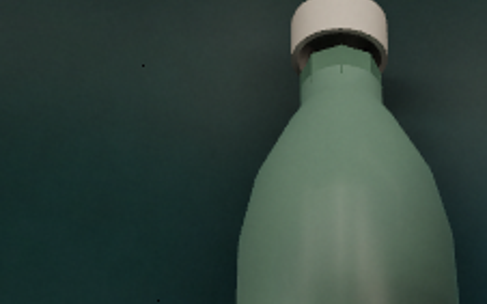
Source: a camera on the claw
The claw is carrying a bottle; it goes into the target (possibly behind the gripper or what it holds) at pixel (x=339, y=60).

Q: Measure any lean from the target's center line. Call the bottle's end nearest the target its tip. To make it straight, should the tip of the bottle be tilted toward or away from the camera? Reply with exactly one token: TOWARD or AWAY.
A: TOWARD
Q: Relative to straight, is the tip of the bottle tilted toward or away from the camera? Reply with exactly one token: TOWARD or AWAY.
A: AWAY
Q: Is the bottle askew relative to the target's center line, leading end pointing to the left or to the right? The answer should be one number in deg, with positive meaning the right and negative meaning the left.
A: -1
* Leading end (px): (340,73)
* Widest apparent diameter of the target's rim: 84 px
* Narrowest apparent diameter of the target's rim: 53 px
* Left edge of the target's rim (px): (297,61)
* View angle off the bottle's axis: 48 degrees
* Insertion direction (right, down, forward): [-0.01, -0.92, 0.39]
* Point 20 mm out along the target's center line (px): (340,113)
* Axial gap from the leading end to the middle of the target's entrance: 0.005 m
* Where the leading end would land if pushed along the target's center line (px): (340,61)
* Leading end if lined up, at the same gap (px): (339,72)
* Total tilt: 5 degrees
